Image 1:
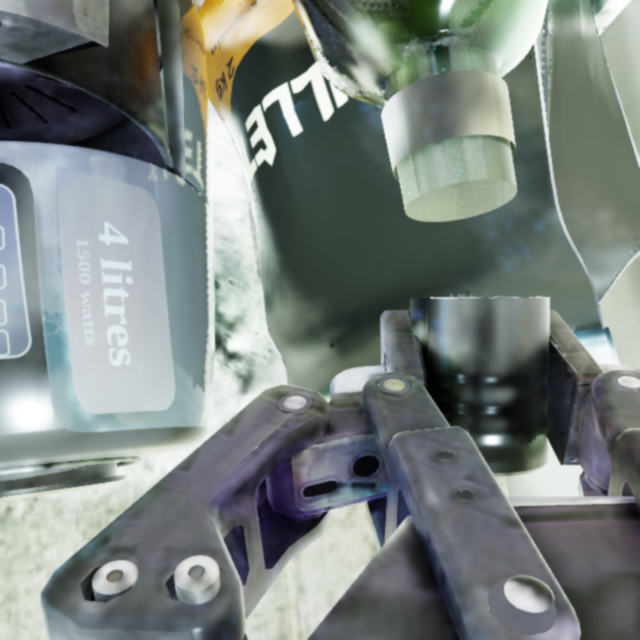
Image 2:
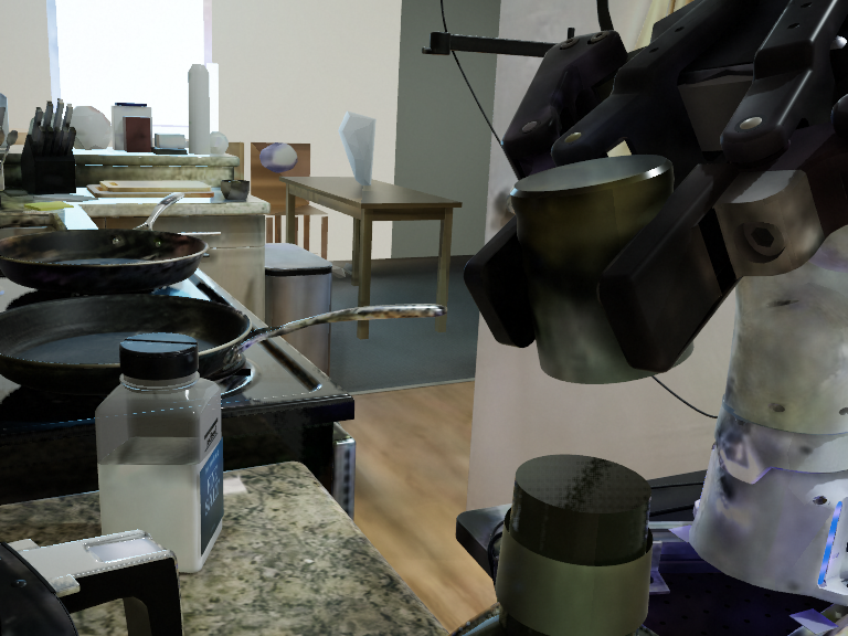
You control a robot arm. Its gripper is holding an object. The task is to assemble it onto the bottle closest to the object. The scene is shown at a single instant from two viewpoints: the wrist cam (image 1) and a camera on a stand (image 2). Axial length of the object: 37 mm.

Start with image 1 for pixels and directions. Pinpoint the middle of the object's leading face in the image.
(478, 297)
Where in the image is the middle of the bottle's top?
(460, 202)
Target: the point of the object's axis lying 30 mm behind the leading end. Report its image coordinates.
(478, 427)
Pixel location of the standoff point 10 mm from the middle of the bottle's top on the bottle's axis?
(467, 240)
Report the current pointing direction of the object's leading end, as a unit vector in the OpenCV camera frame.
[-0.01, -1.00, -0.04]
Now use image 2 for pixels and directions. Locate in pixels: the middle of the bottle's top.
(582, 481)
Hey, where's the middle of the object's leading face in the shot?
(615, 352)
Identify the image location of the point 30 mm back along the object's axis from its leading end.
(594, 209)
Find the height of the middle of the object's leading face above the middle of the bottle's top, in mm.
26 mm
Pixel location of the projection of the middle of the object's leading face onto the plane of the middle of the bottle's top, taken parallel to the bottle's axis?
(602, 470)
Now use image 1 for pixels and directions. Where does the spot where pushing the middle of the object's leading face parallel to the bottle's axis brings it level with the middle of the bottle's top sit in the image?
(460, 191)
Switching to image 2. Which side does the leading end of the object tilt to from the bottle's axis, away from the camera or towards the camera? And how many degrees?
away, 6.3 degrees
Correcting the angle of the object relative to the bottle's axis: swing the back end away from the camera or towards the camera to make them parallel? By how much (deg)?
away, 6.3 degrees
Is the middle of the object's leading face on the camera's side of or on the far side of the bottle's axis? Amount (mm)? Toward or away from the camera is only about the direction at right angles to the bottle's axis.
far side, 7 mm
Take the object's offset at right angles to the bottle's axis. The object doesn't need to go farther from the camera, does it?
No, it doesn't.
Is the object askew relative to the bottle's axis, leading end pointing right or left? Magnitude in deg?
right, 13.5 degrees
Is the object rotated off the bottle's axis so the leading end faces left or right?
right
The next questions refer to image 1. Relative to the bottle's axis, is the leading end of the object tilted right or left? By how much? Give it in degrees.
right, 9.5 degrees
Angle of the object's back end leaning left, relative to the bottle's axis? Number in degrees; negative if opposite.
9.5
